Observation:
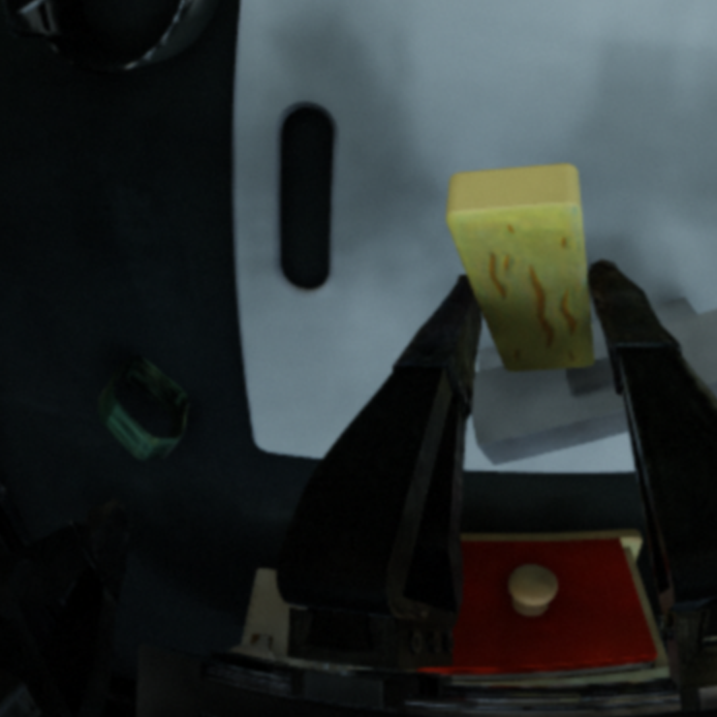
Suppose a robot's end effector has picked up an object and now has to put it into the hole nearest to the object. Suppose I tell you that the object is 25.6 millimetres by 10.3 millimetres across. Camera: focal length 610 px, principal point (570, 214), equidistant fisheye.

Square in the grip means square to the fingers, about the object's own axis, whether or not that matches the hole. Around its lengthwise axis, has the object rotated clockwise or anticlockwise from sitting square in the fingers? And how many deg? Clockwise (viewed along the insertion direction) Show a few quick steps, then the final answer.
Across its leading end, its midline runs from (506, 356) to (592, 350)
Square in the fingers, that would run from (506, 356) to (592, 351)
So it's rolled about 1° anticlockwise
Answer: Anticlockwise, 1 degree
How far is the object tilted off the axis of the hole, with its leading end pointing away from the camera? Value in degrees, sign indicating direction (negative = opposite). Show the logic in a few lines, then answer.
If it were straight, the object would be seen about 24° from end-on
It's seen about 25° from end-on
Its back end leans 25 - 24 = 1° further from the camera, so its leading end points nearer to the camera
Answer: -1
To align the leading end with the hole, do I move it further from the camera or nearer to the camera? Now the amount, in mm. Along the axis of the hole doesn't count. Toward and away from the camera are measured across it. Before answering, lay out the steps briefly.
Leading end at (549, 354), hole at (605, 372)
Gap along the axis ≈ 32.1 mm
Pushed straight in, it lands at (559, 391)
Its miss has a component of 11.3 px nearer to the camera
Scale that way ≈ 2.74 px/mm
Offset = 11.3 / 2.74 = 4.1 mm
Answer: Further, 4.1 mm
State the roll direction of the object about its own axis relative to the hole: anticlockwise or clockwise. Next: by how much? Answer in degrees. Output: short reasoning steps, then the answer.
Across its leading end, its midline runs from (506, 356) to (592, 350)
Matched to the hole, that would run from (507, 364) to (591, 343)
So it's rolled about 11° clockwise
Answer: Clockwise, 11 degrees
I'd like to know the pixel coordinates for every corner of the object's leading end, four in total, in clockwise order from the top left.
(506, 340), (591, 335), (593, 367), (506, 372)
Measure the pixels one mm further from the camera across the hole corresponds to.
2.7
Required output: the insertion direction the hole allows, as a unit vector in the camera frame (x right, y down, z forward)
[0.07, 0.59, 0.80]
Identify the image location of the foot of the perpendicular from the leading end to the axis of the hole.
(603, 332)
